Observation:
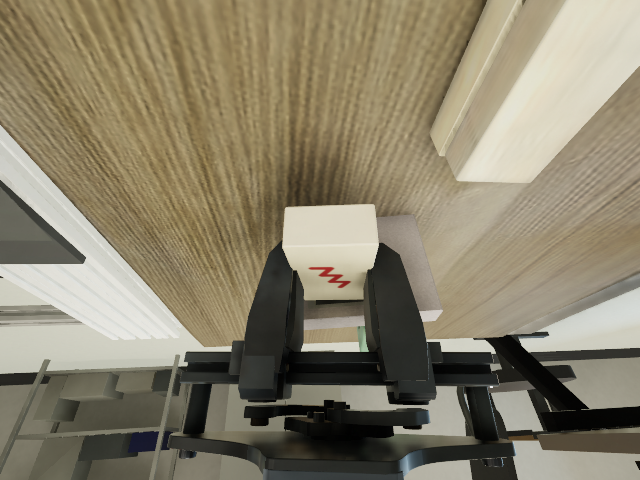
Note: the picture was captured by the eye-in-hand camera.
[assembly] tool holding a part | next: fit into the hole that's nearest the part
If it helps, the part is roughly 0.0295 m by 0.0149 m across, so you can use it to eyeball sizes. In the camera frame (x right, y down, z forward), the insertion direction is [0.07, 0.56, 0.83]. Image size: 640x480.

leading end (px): (334, 285)
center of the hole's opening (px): (344, 286)
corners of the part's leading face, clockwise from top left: (304, 271), (363, 270), (365, 299), (304, 300)
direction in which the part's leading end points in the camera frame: [0.06, 0.45, 0.89]
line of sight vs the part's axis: 18°
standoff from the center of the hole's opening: 2.0 mm
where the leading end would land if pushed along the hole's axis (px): (334, 287)
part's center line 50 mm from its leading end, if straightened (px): (330, 224)
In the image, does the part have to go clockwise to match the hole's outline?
No.
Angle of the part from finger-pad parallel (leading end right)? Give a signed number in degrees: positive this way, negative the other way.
0
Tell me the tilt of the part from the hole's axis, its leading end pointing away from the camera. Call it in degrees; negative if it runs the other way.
7
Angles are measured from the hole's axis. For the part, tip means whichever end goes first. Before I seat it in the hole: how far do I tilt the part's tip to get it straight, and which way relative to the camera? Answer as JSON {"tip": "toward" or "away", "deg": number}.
{"tip": "toward", "deg": 7}
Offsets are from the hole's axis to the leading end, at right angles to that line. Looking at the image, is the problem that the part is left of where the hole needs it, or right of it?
It's left of it.
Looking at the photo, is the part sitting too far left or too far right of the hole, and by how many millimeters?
Too far left, 5.2 mm
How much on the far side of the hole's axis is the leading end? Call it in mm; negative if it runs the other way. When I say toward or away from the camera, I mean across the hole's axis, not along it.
0.0
